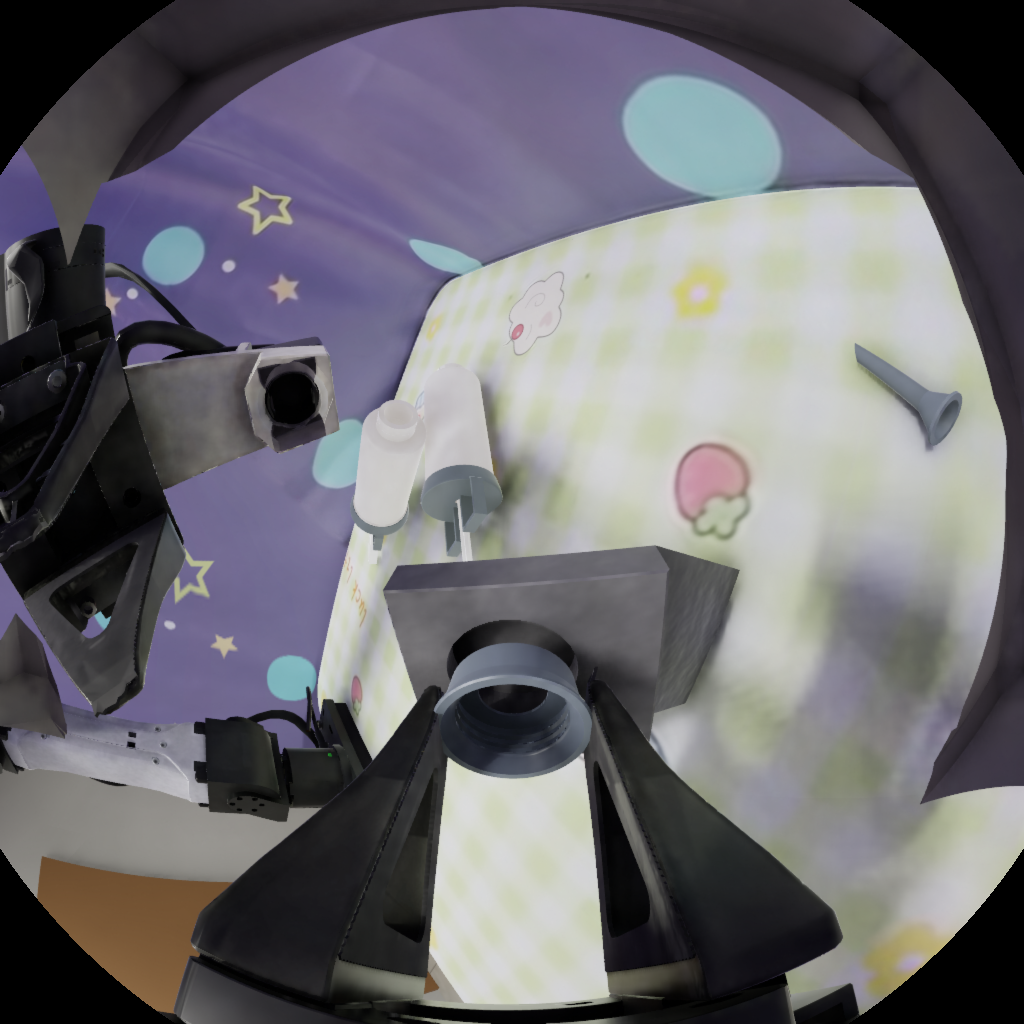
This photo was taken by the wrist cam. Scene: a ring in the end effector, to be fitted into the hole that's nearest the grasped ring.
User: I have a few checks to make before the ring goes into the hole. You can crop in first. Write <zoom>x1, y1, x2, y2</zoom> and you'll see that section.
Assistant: <zoom>360, 550, 620, 810</zoom>
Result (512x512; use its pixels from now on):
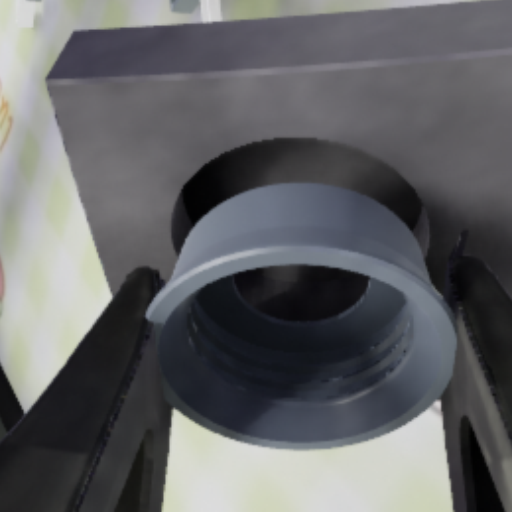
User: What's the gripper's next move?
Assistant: It's lined up and straight, so guide it straight in.
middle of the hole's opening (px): x=299, y=241
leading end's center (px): x=301, y=274
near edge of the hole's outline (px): x=305, y=137
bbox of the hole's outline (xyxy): [171, 137, 429, 326]
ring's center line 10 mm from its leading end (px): x=300, y=331
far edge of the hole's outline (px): x=294, y=325
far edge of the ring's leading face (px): x=296, y=353
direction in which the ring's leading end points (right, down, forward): [0.02, -0.33, 0.94]
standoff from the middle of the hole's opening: 6 mm
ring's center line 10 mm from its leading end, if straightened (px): x=298, y=332
